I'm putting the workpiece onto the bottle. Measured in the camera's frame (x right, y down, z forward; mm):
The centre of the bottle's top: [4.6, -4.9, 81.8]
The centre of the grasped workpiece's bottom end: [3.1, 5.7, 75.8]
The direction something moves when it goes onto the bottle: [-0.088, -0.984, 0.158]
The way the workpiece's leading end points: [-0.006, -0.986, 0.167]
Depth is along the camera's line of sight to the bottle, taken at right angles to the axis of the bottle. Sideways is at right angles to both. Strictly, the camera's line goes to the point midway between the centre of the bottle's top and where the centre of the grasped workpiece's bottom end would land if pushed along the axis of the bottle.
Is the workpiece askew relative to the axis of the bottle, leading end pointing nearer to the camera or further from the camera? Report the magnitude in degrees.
0.8° further
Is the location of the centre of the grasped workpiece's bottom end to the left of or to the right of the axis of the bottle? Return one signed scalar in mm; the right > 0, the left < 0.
-2.2
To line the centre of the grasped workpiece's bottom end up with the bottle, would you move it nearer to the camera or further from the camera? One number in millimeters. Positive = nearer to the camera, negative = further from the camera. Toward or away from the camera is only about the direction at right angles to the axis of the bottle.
-4.4
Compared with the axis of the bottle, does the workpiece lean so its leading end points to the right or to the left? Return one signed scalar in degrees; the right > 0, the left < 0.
4.7
